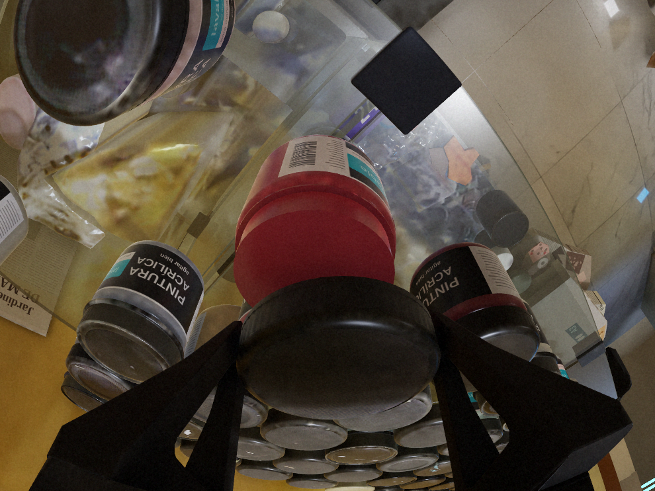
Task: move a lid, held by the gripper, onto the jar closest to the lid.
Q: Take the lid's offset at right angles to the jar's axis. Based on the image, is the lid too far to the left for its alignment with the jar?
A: No

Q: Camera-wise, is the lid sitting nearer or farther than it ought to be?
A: farther

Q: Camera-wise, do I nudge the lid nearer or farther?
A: nearer

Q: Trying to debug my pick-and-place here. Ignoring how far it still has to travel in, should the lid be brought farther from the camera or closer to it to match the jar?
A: Closer
